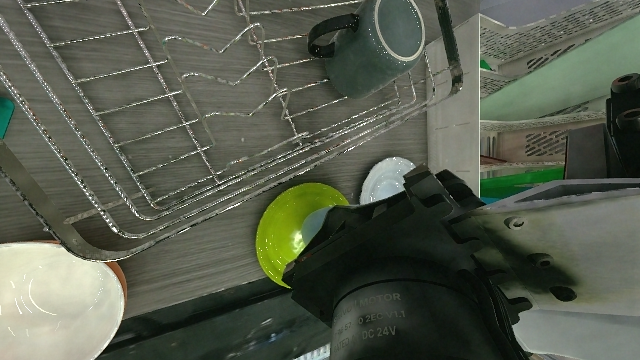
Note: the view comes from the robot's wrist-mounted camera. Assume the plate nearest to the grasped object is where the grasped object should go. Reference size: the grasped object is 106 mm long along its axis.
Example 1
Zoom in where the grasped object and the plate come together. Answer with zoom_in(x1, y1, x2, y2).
zoom_in(200, 140, 420, 360)
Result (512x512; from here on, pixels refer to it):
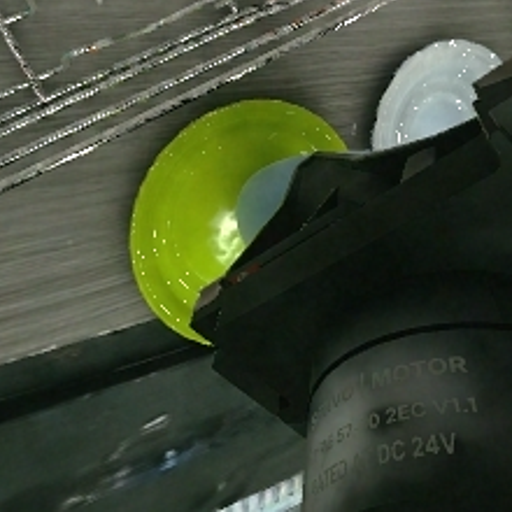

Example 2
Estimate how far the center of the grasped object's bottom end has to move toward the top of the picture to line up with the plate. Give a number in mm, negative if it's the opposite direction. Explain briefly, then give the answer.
Leading end at (275, 209), plate at (258, 223)
Gap along the axis ≈ 6.6 mm
Pushed straight in, it lands at (271, 206)
Its miss has a component of 15.7 px toward the top of the picture
Scale that way ≈ 1.6 px/mm
Offset = 15.7 / 1.6 = 9.8 mm
Answer: -9.8

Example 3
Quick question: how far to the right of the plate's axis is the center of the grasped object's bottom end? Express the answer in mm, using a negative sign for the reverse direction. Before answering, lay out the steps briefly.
Leading end at (275, 209), plate at (258, 223)
Gap along the axis ≈ 6.6 mm
Pushed straight in, it lands at (271, 206)
Its miss has a component of 12.4 px right
Scale that way ≈ 1.52 px/mm
Offset = 12.4 / 1.52 = 8.2 mm
Answer: 8.2
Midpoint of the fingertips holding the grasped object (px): (334, 157)
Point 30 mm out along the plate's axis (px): (279, 240)
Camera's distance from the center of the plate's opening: 29.1 cm
